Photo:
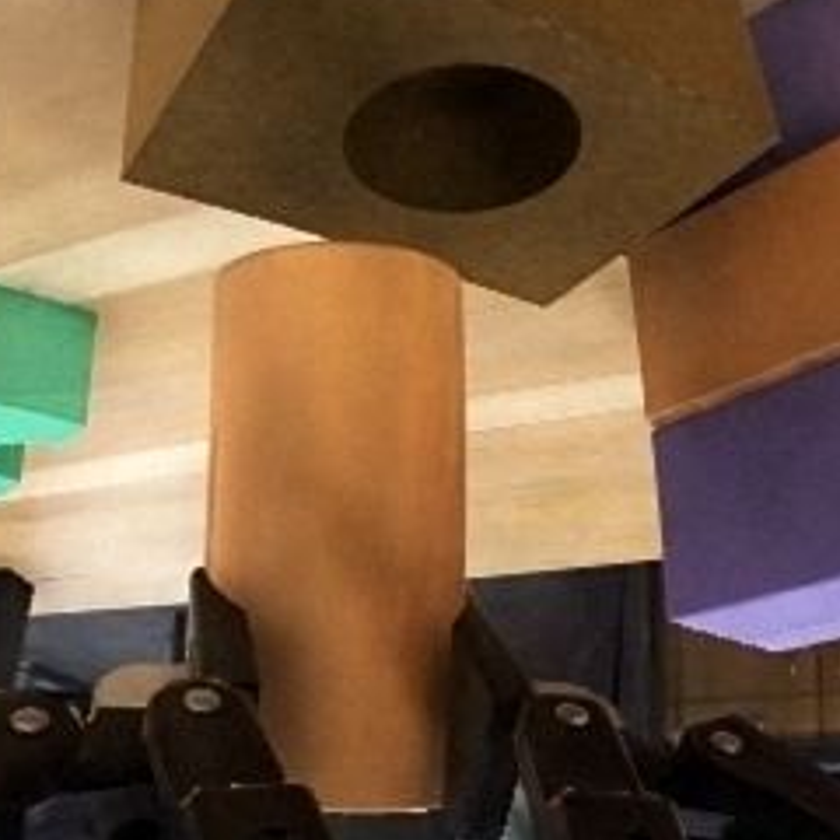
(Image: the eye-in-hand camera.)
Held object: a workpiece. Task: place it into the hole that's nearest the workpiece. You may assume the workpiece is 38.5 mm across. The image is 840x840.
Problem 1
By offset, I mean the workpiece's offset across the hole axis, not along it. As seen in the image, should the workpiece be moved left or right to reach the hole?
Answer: Right

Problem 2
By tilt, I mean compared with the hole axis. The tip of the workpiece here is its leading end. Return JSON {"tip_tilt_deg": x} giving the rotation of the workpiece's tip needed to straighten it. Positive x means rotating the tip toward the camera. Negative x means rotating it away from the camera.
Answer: {"tip_tilt_deg": -12}

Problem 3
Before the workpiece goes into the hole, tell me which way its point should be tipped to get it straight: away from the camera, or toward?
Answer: Away

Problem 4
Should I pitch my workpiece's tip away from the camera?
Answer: Yes.
